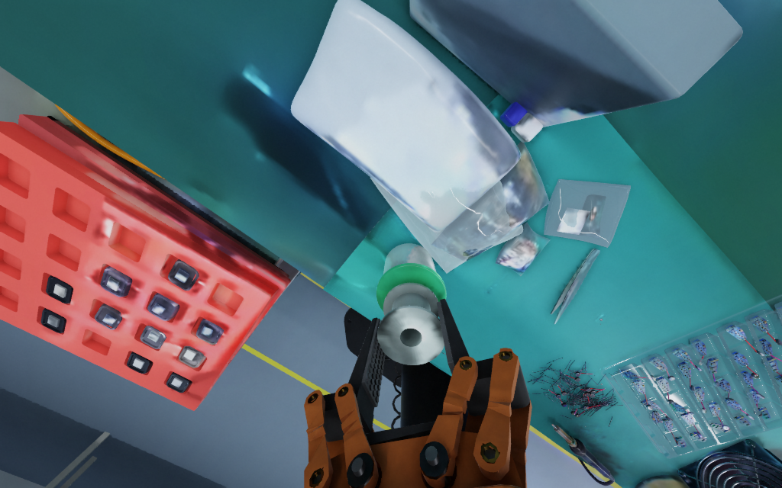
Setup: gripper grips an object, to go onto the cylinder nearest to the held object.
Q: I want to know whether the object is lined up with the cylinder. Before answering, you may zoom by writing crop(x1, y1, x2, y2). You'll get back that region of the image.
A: crop(330, 210, 490, 370)
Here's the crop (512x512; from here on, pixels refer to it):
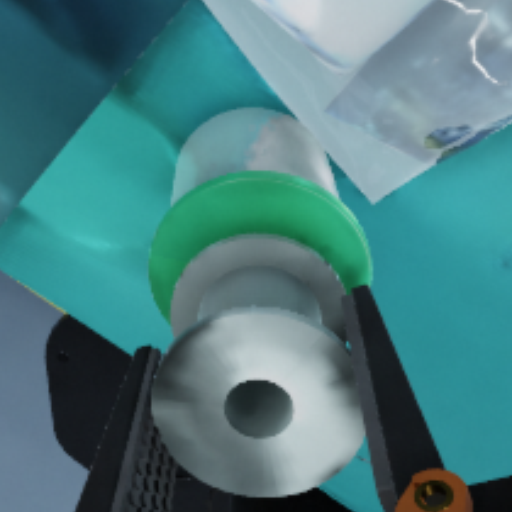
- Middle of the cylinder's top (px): [259, 277]
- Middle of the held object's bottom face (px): [259, 313]
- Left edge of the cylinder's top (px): [147, 278]
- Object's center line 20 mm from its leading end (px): [259, 357]
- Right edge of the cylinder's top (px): [373, 276]
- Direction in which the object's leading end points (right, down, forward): [0.09, -0.28, 0.96]
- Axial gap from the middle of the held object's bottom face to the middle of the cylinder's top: 10 mm
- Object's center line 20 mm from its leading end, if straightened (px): [260, 363]
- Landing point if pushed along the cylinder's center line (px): [258, 292]
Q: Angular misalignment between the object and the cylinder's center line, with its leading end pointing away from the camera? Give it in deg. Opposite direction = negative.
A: 6
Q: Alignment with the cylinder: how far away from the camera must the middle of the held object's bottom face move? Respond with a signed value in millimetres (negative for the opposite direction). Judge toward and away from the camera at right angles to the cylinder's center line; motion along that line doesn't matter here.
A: -5
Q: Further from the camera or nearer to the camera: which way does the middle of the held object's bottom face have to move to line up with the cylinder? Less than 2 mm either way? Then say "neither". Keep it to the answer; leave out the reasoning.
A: Nearer
